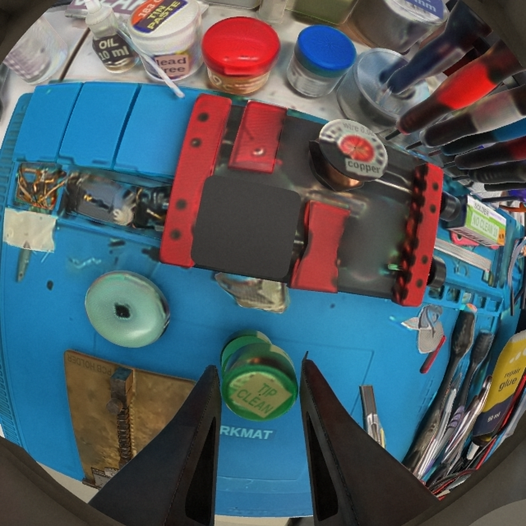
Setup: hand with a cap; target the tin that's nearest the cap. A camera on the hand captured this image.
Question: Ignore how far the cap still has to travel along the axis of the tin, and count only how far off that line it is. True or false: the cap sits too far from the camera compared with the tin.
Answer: False

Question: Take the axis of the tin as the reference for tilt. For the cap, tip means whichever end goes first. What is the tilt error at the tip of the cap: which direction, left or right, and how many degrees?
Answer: Right, 6.7°

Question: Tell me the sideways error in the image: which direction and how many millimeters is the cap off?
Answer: Right, 4.1 mm

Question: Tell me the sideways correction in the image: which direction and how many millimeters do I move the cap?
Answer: Left, 4.1 mm
